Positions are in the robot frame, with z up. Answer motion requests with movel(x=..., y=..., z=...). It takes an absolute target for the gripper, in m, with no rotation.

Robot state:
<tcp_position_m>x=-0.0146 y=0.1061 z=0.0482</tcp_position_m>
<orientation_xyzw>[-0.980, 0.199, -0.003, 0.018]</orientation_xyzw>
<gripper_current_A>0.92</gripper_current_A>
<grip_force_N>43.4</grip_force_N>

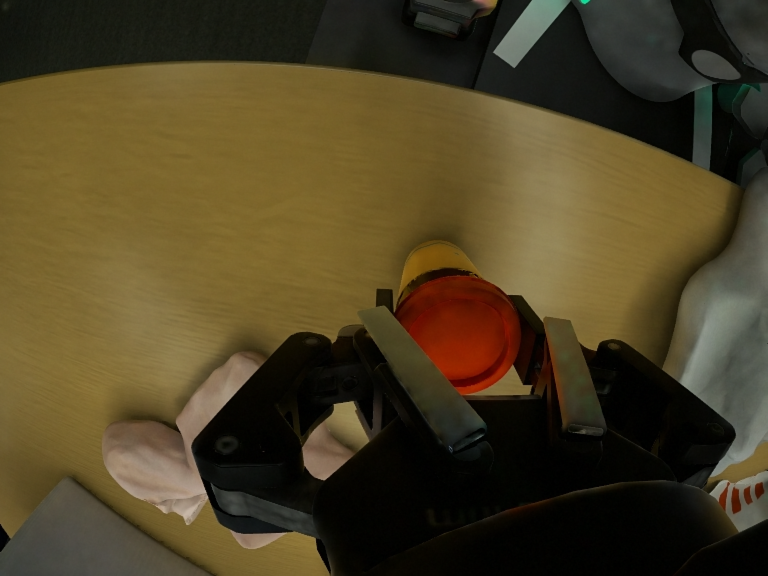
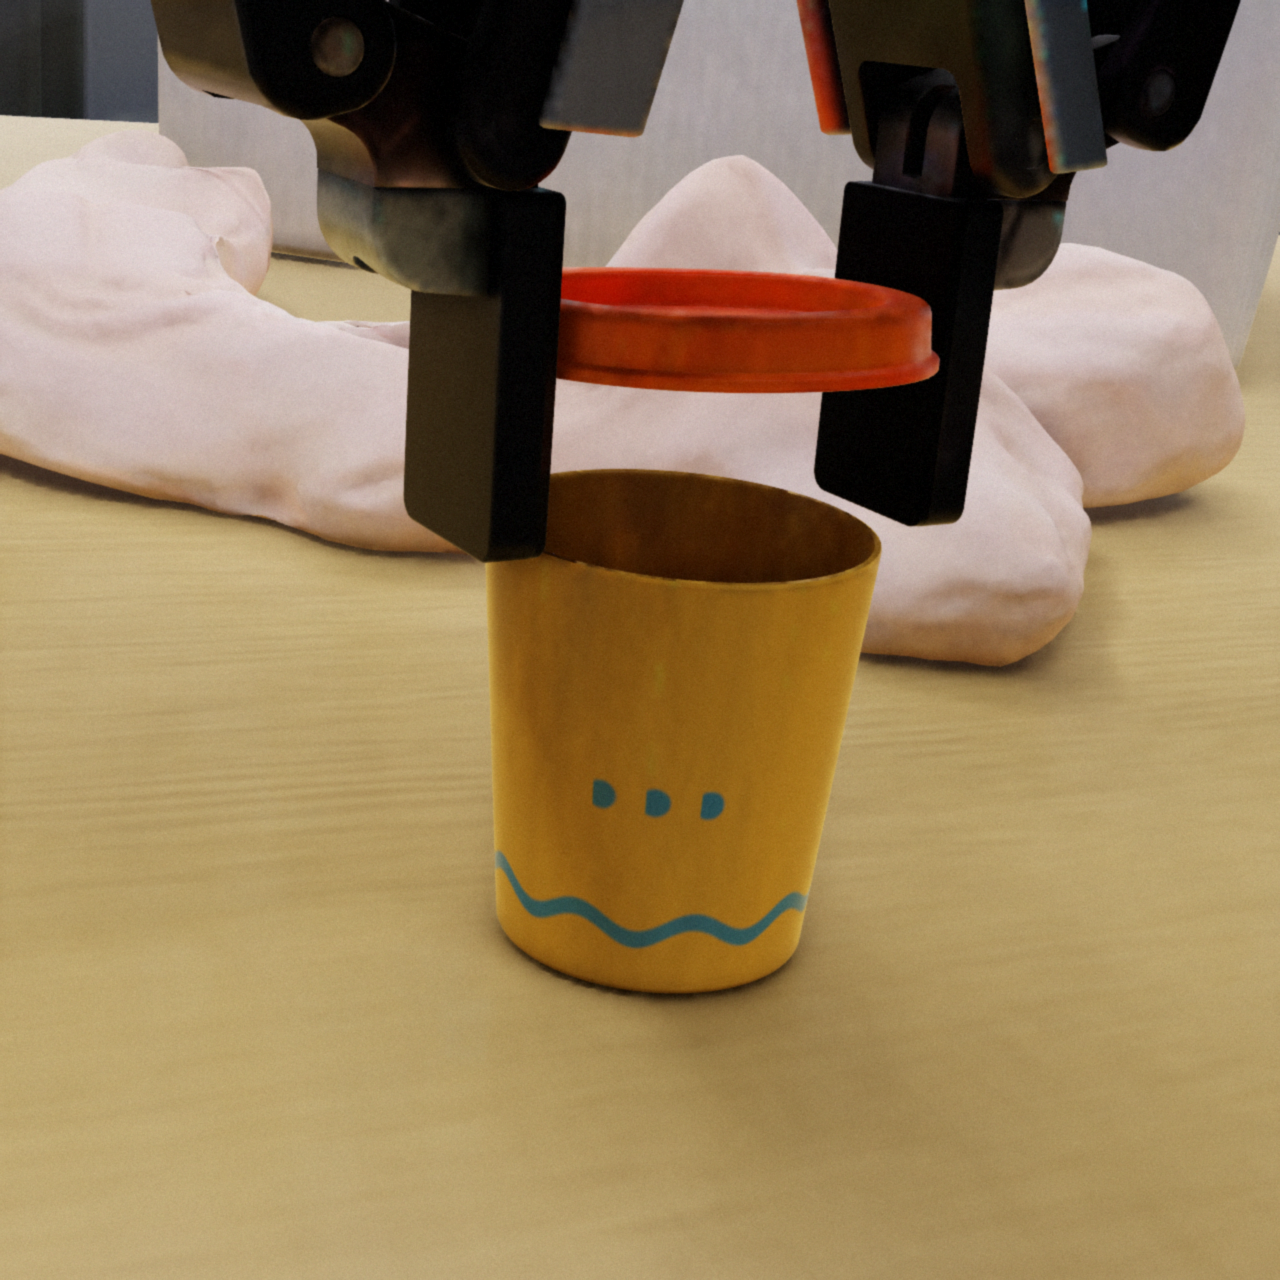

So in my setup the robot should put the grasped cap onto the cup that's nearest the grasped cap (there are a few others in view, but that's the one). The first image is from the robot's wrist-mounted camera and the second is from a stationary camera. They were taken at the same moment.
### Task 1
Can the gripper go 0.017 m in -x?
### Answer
movel(x=-0.0316, y=0.1061, z=0.0482)

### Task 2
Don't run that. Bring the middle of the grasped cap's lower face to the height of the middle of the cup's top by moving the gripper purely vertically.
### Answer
movel(x=-0.0146, y=0.1061, z=0.0291)
